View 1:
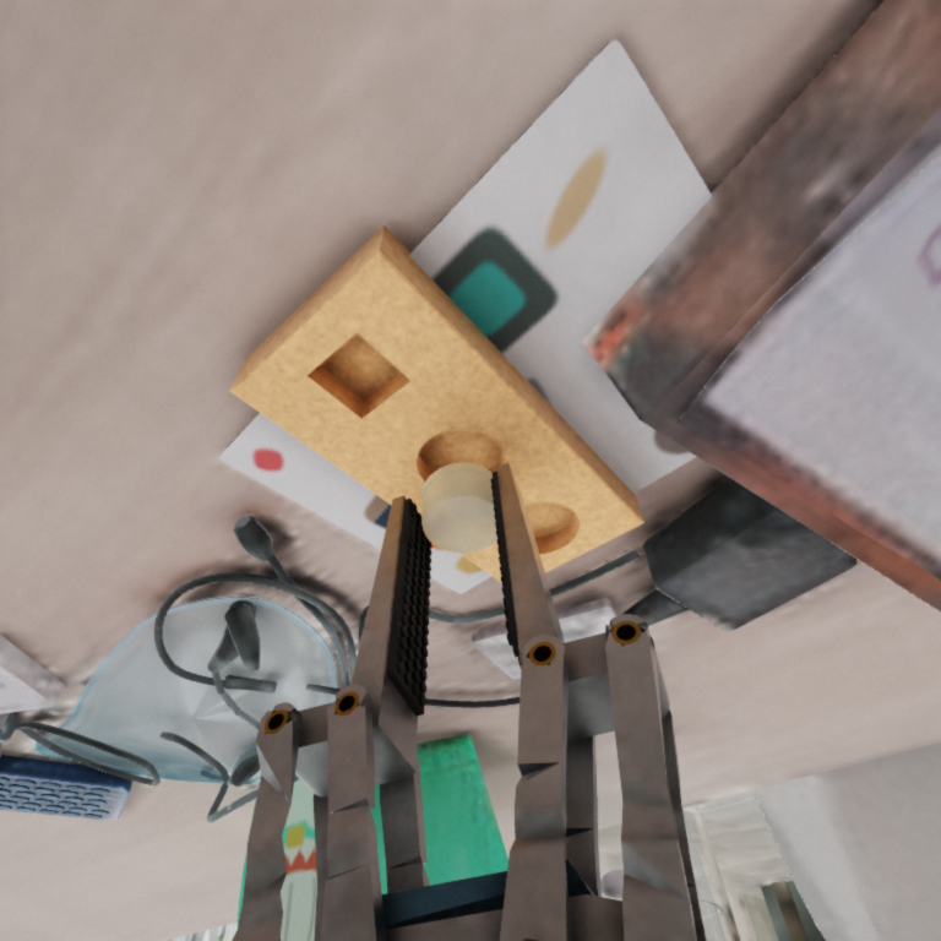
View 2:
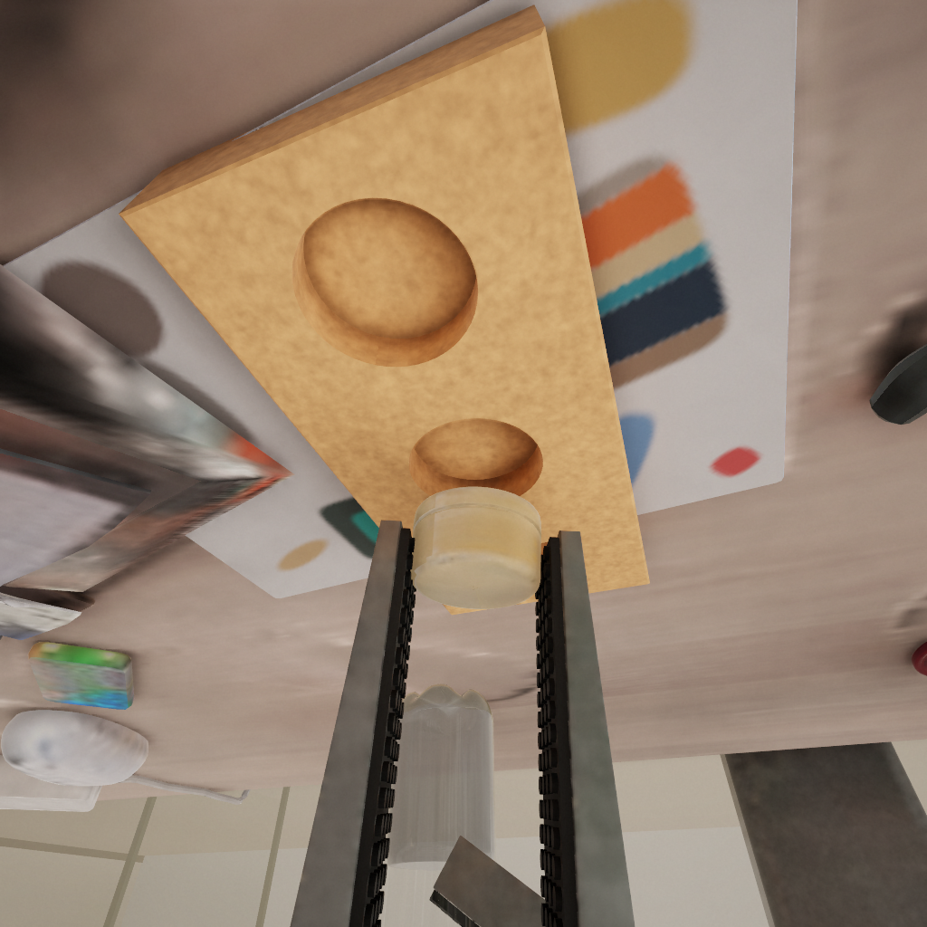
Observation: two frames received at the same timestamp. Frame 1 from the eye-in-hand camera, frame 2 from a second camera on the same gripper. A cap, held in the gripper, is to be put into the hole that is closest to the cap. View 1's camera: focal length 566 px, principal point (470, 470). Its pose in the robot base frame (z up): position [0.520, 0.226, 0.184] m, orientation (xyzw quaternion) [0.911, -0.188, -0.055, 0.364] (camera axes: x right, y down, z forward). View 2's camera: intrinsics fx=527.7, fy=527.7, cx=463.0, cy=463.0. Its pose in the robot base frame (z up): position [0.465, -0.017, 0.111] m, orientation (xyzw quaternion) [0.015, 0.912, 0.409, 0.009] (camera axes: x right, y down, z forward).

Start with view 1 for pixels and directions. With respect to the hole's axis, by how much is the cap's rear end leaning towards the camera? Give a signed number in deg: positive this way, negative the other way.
6

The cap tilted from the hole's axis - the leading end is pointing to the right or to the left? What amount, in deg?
1° left

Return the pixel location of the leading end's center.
(462, 494)

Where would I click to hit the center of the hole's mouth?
(461, 463)

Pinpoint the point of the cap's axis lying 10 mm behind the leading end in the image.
(463, 512)

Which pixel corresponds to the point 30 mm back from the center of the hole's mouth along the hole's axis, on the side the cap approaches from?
(463, 521)

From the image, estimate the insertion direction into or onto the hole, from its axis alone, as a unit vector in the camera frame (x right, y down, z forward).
[-0.04, -0.68, 0.73]

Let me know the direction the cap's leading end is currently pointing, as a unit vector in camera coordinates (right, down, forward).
[-0.05, -0.60, 0.80]

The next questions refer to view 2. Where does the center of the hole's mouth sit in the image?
(475, 467)

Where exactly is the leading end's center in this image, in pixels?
(477, 520)

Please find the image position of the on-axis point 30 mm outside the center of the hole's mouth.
(477, 568)

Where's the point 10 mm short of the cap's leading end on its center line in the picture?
(475, 558)

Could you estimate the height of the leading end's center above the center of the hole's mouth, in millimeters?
17

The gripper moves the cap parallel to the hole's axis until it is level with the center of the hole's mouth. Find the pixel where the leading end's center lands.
(476, 467)

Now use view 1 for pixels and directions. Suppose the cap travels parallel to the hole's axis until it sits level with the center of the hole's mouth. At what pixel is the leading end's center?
(460, 463)

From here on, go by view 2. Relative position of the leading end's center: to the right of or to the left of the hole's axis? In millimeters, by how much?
0 mm

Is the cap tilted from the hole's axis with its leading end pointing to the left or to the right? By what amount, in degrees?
3° right

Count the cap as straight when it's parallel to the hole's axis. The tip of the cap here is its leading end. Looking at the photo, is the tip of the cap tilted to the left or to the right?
To the right.
